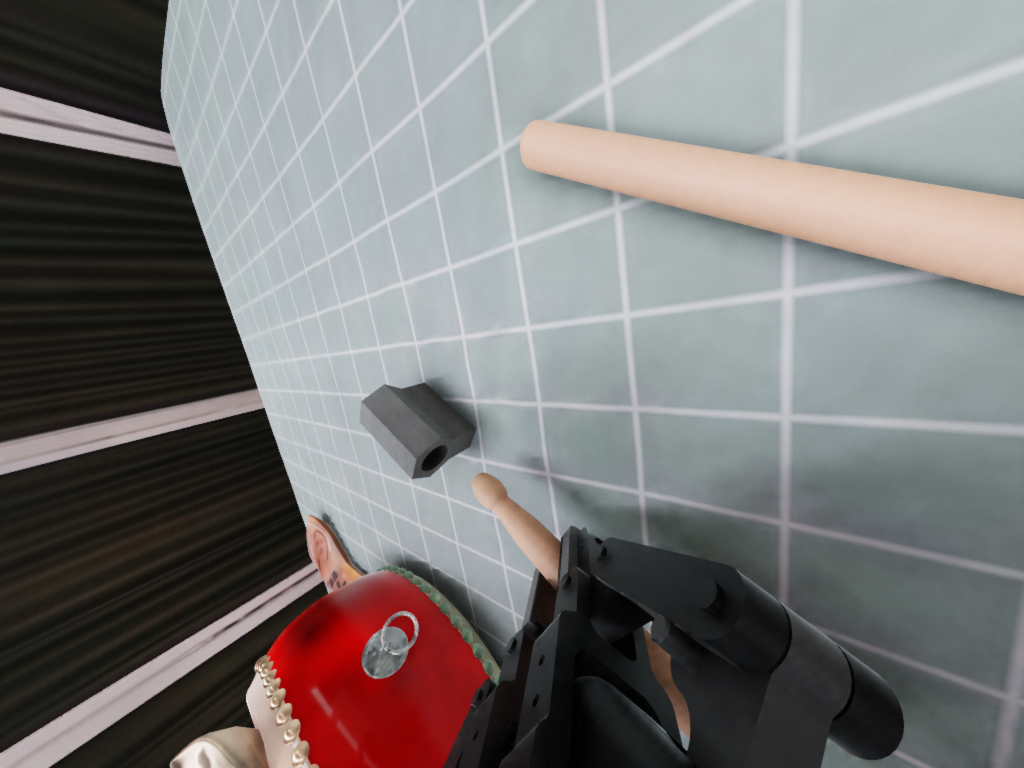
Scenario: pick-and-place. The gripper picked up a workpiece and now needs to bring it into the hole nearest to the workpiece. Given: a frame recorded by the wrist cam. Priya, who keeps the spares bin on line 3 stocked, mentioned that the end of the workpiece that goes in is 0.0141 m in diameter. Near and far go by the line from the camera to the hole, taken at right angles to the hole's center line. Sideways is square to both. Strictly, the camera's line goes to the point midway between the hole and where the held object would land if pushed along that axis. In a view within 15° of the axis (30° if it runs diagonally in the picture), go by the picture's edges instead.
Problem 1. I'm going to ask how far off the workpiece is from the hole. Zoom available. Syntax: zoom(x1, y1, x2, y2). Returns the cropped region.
zoom(390, 380, 560, 550)
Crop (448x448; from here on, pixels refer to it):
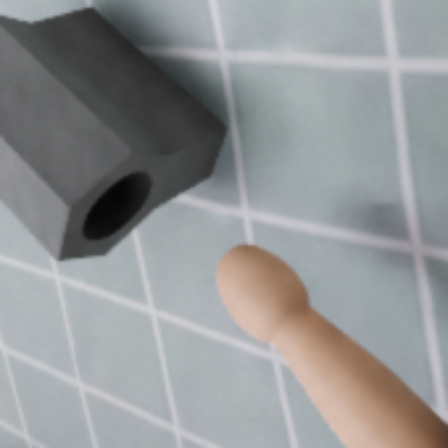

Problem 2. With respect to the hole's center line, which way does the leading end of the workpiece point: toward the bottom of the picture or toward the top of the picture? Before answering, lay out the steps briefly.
Leading end at (227, 255)
30 mm back along its center line: (338, 373)
If it were straight, that would be at (343, 366)
The difference has a component of 8.9 px toward the bottom of the picture
At about 5.9 px/mm, that's 8.9 / 5.9 = 1.5 mm
Its tail end leans asin(1.5 / 30) = 3° that way, so its leading end points toward the top of the picture
So: up

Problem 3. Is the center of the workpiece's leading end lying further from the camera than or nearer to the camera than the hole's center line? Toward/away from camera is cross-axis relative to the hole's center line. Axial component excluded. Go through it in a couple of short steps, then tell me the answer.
Leading end at (227, 255), hole at (118, 206)
Gap along the axis ≈ 28.6 mm
Pushed straight in, it lands at (132, 163)
Its miss has a component of 20.2 px nearer to the camera
Scale that way ≈ 2.18 px/mm
Offset = 20.2 / 2.18 = 9.3 mm
So: nearer

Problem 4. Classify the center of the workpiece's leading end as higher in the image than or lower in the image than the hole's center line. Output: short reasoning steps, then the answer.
Leading end at (227, 255), hole at (118, 206)
Gap along the axis ≈ 28.6 mm
Pushed straight in, it lands at (132, 163)
Its miss has a component of 40.2 px toward the top of the picture
Scale that way ≈ 5.0 px/mm
Offset = 40.2 / 5.0 = 8.0 mm
So: higher
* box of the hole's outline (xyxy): [82, 171, 152, 240]
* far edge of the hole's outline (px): (132, 218)
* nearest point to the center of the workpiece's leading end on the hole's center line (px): (209, 297)
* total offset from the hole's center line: 12.3 mm
